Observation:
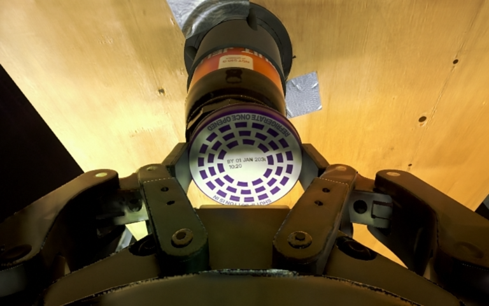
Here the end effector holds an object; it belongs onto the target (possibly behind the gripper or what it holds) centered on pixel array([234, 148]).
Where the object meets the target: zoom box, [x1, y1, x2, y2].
[160, 40, 350, 230]
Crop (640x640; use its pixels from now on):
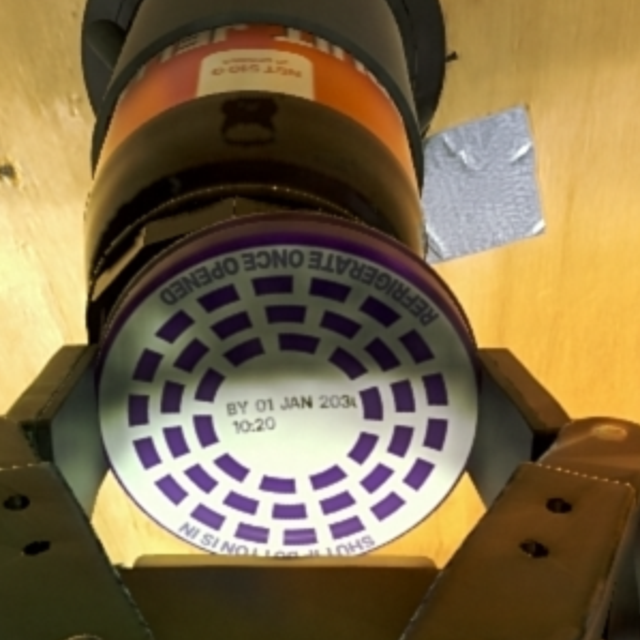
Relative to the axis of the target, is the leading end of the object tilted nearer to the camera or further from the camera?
Further
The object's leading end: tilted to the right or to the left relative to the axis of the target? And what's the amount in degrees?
Right, 1.2°
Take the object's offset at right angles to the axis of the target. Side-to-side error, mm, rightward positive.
6.5 mm
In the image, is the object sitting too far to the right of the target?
Yes
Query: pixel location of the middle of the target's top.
x=251, y=363
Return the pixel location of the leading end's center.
x=288, y=393
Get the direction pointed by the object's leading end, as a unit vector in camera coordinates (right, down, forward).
[0.01, -0.51, 0.86]
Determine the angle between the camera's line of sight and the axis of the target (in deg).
40.8°
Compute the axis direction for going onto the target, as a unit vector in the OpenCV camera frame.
[-0.01, -0.67, 0.75]
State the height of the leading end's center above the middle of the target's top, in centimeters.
0.70 cm
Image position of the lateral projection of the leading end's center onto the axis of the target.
x=250, y=390
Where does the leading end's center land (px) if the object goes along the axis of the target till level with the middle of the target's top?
x=287, y=366
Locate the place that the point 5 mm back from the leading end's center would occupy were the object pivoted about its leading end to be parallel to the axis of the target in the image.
x=288, y=413
